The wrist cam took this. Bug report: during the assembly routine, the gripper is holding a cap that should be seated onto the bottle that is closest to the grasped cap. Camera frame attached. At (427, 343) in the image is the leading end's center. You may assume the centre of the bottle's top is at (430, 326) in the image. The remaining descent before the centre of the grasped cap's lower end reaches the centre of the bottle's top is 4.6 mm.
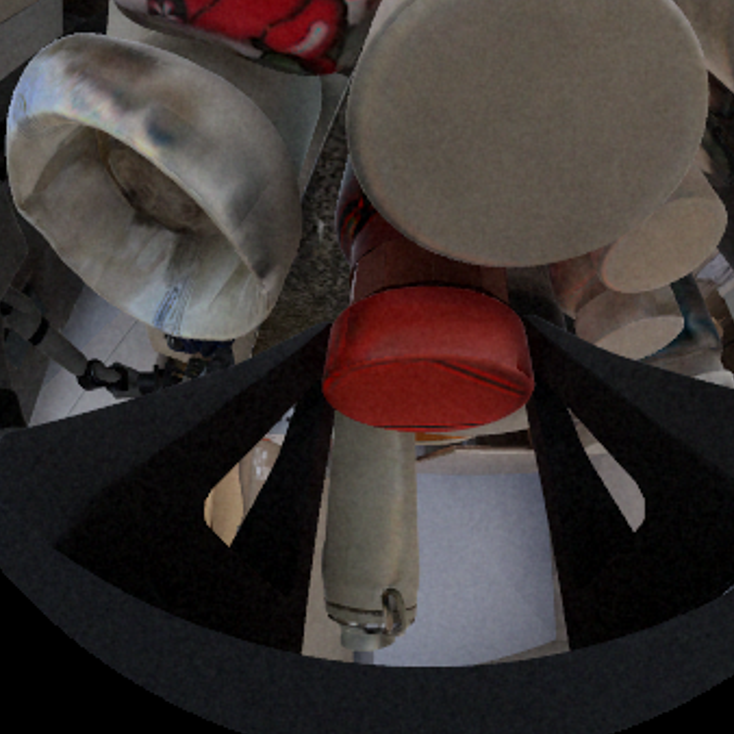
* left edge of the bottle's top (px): (348, 326)
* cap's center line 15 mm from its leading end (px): (428, 400)
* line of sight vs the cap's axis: 59.8°
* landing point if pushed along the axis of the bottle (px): (427, 327)
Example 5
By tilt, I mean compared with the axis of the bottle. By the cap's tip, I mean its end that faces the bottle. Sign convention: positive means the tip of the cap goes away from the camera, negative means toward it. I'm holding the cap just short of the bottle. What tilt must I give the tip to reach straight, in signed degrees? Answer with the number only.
-4.5
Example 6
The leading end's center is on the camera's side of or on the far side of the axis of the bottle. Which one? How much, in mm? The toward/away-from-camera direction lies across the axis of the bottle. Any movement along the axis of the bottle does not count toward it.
0.0 mm
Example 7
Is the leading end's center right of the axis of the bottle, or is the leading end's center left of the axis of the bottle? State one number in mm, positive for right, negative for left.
-0.6
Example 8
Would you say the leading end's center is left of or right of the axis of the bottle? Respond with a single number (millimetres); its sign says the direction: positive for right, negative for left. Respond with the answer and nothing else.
-0.6
